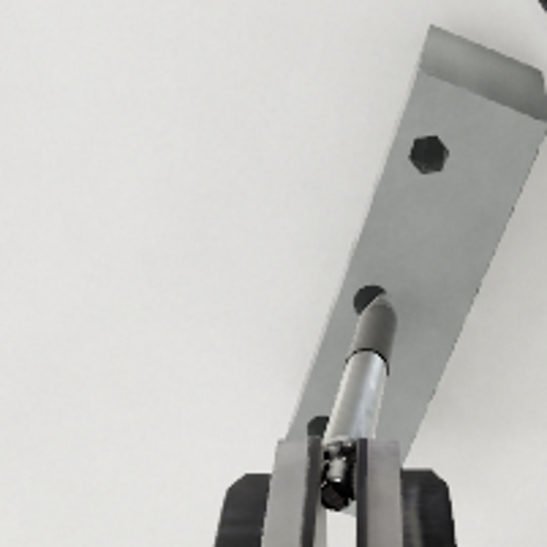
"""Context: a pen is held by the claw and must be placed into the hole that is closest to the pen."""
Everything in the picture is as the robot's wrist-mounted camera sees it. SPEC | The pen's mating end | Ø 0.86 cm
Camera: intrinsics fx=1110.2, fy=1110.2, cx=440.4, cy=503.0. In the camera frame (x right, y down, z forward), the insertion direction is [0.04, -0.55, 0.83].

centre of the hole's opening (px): [372, 303]
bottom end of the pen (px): [385, 296]
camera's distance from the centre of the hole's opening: 29.0 cm
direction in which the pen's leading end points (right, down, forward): [0.01, -0.38, 0.92]
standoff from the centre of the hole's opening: 0.004 m
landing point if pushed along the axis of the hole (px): [386, 290]
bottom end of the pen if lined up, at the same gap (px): [371, 309]
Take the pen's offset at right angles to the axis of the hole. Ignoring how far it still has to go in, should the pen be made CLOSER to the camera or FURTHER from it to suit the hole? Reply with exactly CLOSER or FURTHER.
FURTHER
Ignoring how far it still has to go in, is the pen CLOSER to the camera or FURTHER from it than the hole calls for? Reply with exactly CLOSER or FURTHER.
CLOSER
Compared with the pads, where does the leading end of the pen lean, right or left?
right
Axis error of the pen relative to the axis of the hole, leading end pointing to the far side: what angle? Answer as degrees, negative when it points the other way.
11
